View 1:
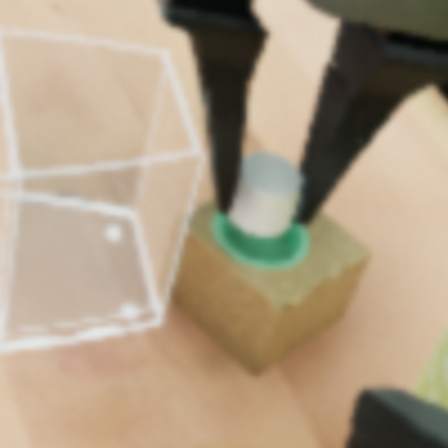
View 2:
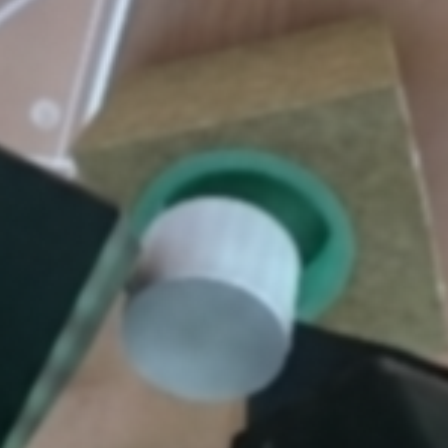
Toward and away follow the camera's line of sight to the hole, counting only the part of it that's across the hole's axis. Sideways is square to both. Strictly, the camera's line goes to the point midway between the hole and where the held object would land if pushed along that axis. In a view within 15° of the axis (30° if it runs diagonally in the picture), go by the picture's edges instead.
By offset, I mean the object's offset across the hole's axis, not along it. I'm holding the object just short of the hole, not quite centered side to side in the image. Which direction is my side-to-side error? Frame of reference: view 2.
Leftward.
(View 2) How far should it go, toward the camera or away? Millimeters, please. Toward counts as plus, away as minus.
-1.7 mm
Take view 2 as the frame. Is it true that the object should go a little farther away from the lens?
Yes
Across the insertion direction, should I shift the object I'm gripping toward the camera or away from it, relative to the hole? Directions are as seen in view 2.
I should shift it away from the camera.
